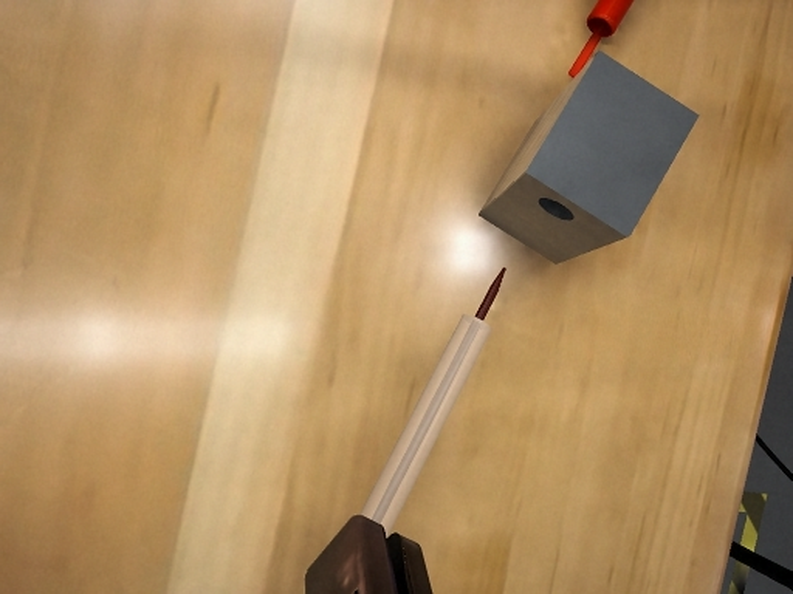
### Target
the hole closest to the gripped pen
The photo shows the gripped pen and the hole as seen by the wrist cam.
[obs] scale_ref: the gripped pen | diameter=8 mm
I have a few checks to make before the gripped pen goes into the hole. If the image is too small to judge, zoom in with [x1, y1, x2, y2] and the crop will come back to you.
[370, 150, 590, 370]
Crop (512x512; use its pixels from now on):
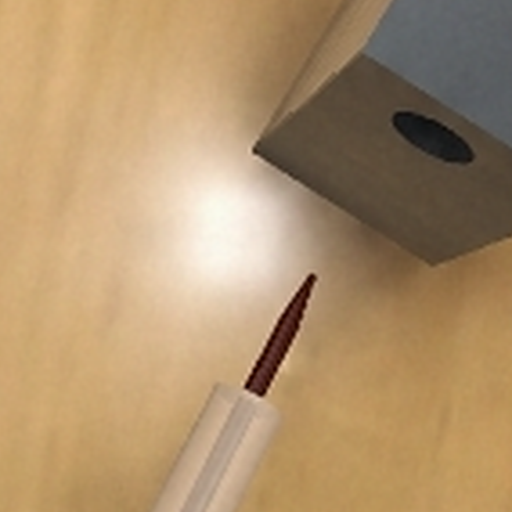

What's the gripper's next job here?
Swing the gripped pen's back end 4 degrees left and 7 degrees to the far side, pivoting on its leading end. Shift the gripped pen 3.4 mm right and 5.6 mm to the near side. Then push it straight in.
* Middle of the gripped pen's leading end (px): [313, 275]
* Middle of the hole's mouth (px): [432, 138]
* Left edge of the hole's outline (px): [392, 115]
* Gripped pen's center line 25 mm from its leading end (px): [210, 476]
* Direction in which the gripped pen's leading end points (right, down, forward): [0.47, -0.85, 0.24]
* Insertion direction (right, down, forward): [0.52, -0.85, 0.12]
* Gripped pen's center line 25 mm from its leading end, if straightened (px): [195, 473]
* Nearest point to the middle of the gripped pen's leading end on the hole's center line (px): [348, 280]
